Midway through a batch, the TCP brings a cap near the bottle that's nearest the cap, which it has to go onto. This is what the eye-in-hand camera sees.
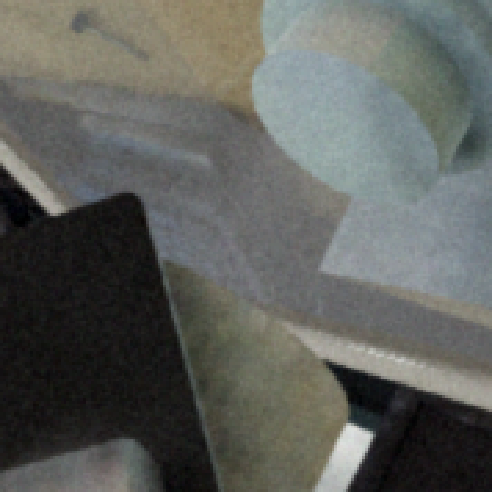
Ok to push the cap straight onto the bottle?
Not yet. Swing the cap's back end 6° left and 4° away from the camera, pivoting on its leading end. Move the cap 2 mm towards the camera. Then guide it straight on.
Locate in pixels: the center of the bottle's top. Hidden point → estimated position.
(341, 132)
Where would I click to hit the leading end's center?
(188, 344)
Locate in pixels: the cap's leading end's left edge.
(38, 259)
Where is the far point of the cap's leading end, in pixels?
(164, 381)
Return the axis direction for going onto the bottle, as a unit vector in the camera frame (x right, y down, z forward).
[0.57, -0.78, 0.25]
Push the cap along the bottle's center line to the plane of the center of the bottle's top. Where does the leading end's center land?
(335, 136)
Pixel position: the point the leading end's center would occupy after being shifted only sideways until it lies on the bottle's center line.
(193, 343)
